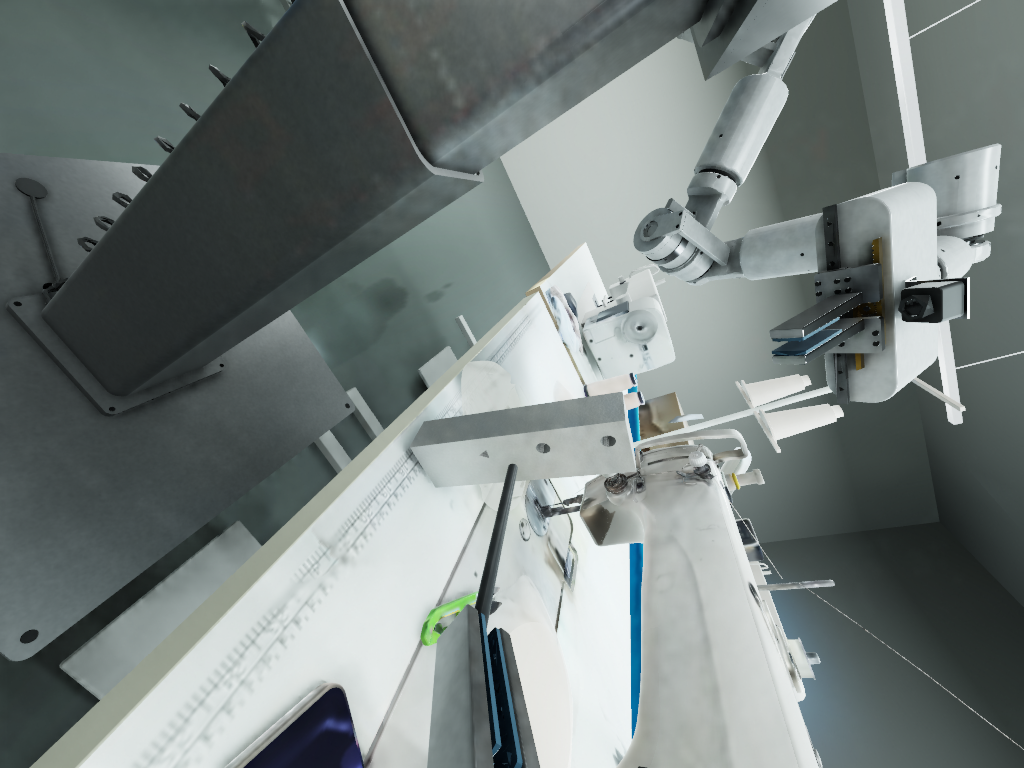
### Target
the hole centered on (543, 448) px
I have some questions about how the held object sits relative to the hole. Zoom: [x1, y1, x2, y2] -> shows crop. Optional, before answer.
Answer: [450, 400, 570, 520]
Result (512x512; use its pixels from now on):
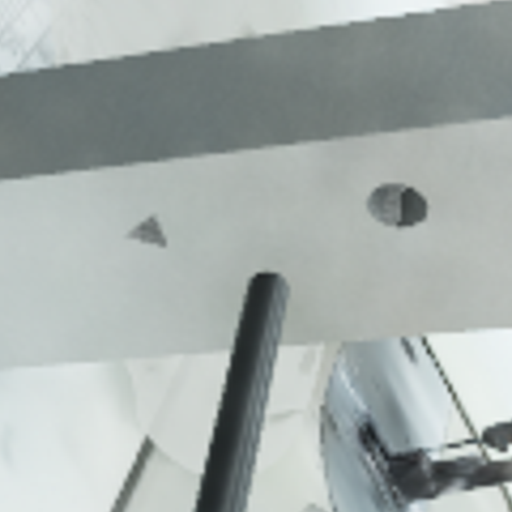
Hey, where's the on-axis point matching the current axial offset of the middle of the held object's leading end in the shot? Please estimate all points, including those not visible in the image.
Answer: (382, 302)
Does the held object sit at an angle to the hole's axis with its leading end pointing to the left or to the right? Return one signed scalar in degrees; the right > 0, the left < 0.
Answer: -1
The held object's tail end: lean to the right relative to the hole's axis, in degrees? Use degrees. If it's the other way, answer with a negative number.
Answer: 1
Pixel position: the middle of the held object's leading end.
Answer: (268, 288)
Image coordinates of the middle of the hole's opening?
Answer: (397, 206)
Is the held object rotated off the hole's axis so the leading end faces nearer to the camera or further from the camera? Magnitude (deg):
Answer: Further, 13 degrees
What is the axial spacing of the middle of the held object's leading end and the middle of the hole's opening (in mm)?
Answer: 22.3 mm
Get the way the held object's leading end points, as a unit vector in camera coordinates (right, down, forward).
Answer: [0.13, -0.38, 0.92]
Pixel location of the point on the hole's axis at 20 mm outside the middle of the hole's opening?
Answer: (383, 292)
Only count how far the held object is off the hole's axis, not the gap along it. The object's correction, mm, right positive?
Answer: 18.8 mm
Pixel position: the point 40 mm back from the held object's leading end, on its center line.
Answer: (233, 452)
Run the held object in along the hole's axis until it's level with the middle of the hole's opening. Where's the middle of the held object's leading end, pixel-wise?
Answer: (290, 194)
